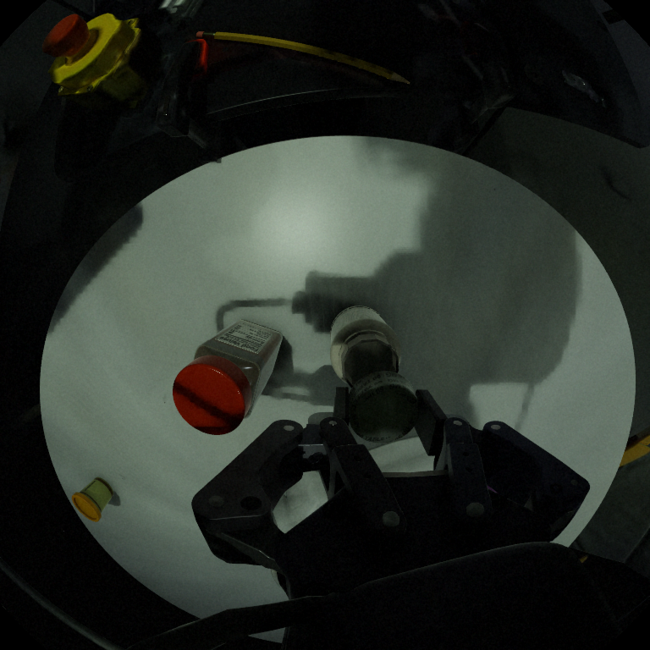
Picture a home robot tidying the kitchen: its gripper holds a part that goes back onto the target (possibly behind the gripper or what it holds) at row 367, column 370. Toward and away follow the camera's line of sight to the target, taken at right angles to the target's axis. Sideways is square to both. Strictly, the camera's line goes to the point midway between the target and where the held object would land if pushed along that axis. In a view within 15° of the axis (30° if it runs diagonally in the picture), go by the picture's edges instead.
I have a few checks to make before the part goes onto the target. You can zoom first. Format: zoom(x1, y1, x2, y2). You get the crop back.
zoom(310, 310, 460, 460)
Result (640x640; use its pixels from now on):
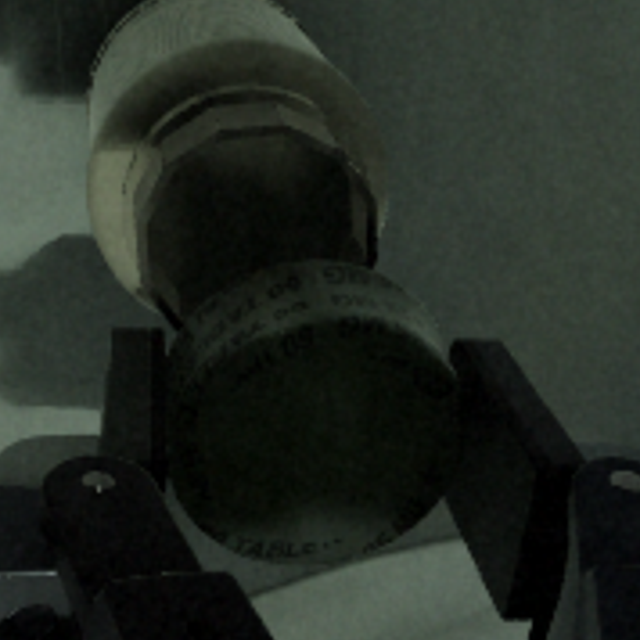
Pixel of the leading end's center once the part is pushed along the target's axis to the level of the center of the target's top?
(297, 367)
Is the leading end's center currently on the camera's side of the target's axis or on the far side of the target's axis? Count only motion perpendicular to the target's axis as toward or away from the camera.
Far side
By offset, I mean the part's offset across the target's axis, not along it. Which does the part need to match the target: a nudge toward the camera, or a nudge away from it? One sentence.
It needs a nudge toward the camera.
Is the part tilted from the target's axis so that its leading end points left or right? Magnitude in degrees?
Right, 3 deg
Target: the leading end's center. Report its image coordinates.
(304, 389)
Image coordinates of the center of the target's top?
(258, 243)
